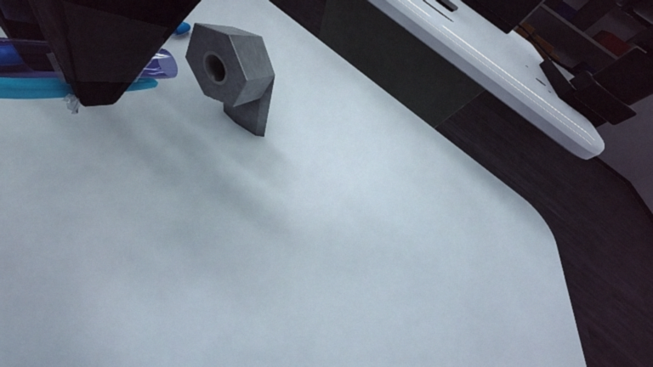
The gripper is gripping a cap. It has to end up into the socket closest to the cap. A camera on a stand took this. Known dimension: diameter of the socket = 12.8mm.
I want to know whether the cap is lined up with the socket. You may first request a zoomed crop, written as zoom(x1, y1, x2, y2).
zoom(120, 0, 250, 130)
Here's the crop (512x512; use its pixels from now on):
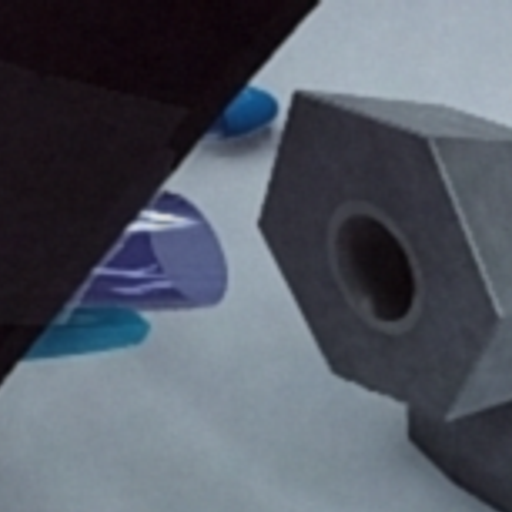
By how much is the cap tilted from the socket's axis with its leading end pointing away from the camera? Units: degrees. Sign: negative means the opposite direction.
2
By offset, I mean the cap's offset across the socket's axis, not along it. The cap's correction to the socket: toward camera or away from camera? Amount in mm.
Toward camera, 7.0 mm.
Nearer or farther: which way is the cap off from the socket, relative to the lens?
Farther
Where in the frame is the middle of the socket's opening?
x=374, y=269
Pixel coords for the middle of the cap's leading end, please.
x=186, y=252
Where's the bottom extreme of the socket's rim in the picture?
x=391, y=321
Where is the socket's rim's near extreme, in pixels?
x=410, y=267
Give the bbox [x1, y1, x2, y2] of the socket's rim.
[335, 214, 413, 321]
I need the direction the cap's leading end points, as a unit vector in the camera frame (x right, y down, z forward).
[0.32, -0.47, 0.82]
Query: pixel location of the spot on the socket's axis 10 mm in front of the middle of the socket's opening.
x=313, y=276
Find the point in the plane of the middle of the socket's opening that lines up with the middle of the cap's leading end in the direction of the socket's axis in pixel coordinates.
x=326, y=242
